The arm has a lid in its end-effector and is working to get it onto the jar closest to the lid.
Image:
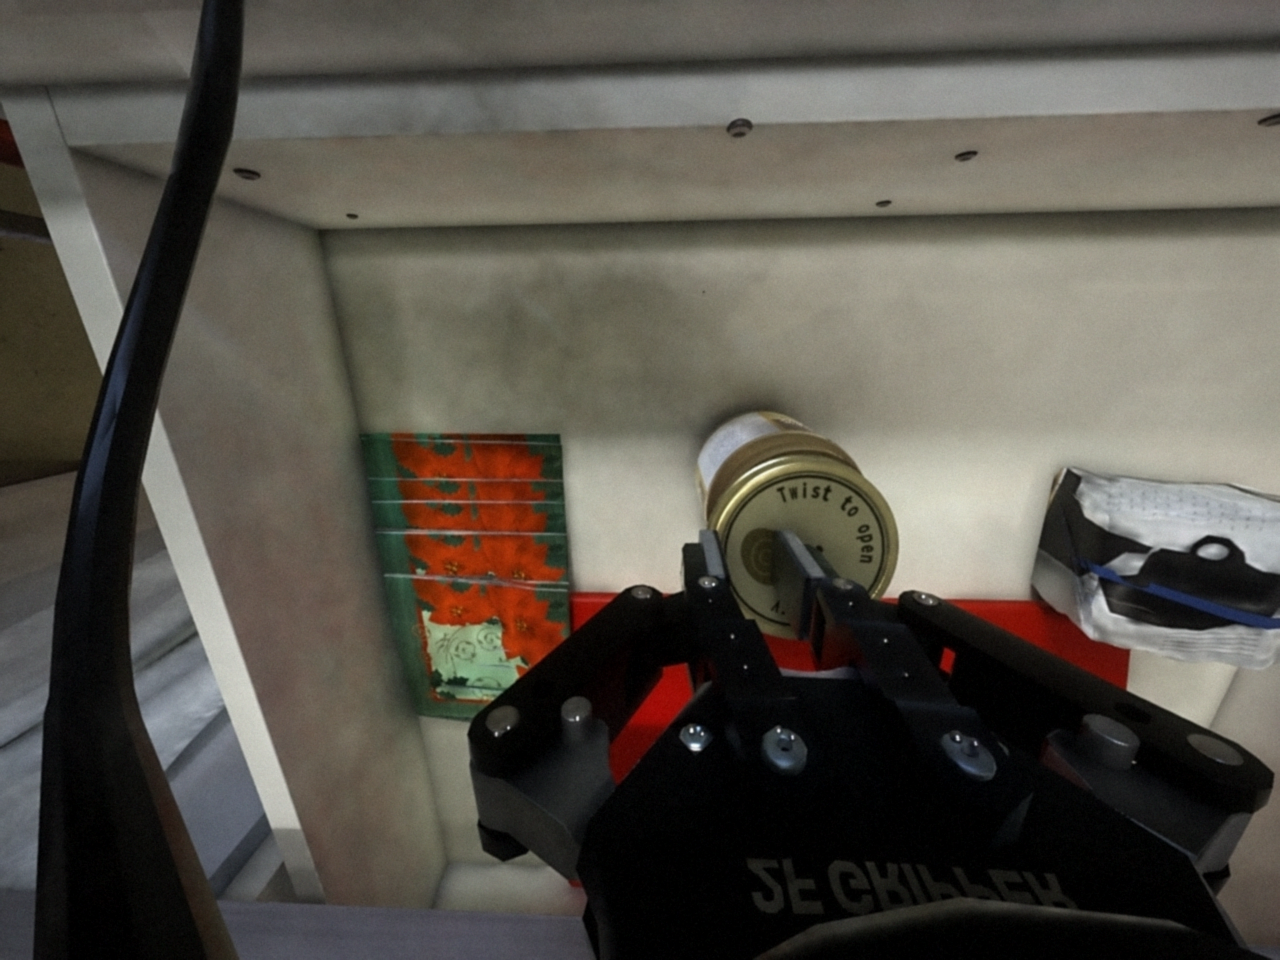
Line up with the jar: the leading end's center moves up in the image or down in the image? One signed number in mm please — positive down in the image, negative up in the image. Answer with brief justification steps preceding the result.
Leading end at (796, 546), jar at (796, 525)
Gap along the axis ≈ 13.5 mm
Pushed straight on, it lands at (786, 532)
Its miss has a component of 6.5 px down in the image
Scale that way ≈ 2.18 px/mm
Offset = 6.5 / 2.18 = 3.0 mm
=> -3.0
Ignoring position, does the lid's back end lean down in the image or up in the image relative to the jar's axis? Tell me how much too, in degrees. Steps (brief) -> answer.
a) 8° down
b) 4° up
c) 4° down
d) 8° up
Leading end at (796, 546)
10 mm back along its center line: (805, 554)
If it were straight, that would be at (804, 557)
The difference has a component of 3.3 px up in the image
At about 2.43 px/mm, that's 3.3 / 2.43 = 1.4 mm
Its back end leans asin(1.4 / 10) = 8° that way, so its leading end points down in the image
=> d
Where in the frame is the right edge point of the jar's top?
(877, 527)
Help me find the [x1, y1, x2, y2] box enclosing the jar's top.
[717, 449, 878, 594]
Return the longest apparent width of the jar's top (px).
162 px
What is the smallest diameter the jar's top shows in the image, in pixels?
141 px
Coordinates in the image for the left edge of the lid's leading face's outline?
(703, 544)
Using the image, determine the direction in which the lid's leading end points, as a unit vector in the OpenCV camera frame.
[0.03, -0.17, 0.99]
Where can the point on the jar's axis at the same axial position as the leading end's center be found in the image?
(807, 539)
